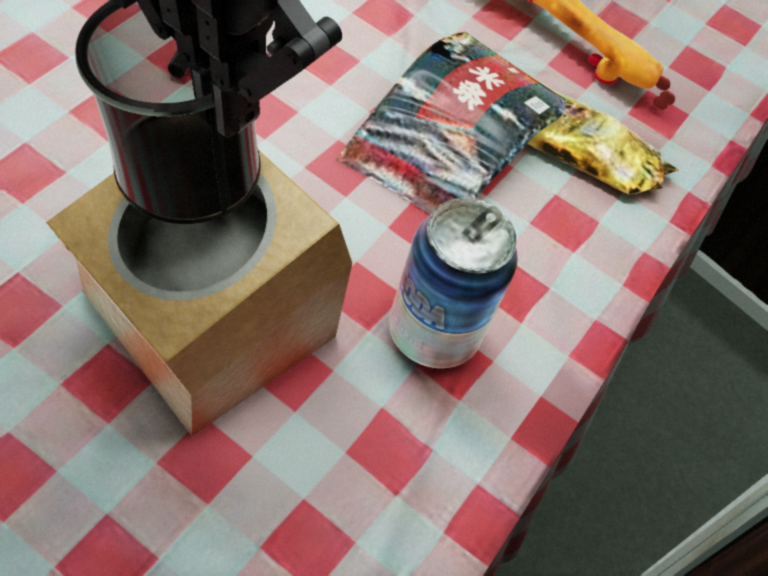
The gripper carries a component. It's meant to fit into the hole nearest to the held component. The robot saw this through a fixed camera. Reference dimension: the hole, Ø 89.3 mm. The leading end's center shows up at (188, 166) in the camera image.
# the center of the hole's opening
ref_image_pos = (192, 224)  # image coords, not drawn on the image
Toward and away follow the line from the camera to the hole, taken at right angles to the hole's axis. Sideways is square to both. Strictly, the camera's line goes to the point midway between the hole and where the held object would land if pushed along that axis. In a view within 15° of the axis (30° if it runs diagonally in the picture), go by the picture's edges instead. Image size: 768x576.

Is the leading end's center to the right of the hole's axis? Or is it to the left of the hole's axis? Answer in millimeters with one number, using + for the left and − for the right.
-14.3
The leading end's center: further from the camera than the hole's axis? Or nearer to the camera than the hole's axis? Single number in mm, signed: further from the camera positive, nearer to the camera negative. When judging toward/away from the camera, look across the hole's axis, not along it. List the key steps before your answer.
Leading end at (188, 166), hole at (192, 224)
Gap along the axis ≈ 10.9 mm
Pushed straight in, it lands at (194, 177)
Its miss has a component of 40.9 px further from the camera
Scale that way ≈ 1.33 px/mm
Offset = 40.9 / 1.33 = 30.8 mm
Answer: +30.8
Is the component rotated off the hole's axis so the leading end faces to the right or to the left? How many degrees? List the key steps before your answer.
Leading end at (188, 166)
50 mm back along its center line: (178, 106)
If it were straight, that would be at (158, 110)
The difference has a component of 19.1 px to the right
At about 1.87 px/mm, that's 19.1 / 1.87 = 10.2 mm
Its back end leans asin(10.2 / 50) = 12° that way, so its leading end points to the left
Answer: Left, 12°
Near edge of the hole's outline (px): (222, 280)
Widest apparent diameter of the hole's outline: 155 px
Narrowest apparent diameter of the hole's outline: 122 px
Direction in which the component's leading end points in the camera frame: [-0.07, 0.53, 0.84]
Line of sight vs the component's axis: 40°
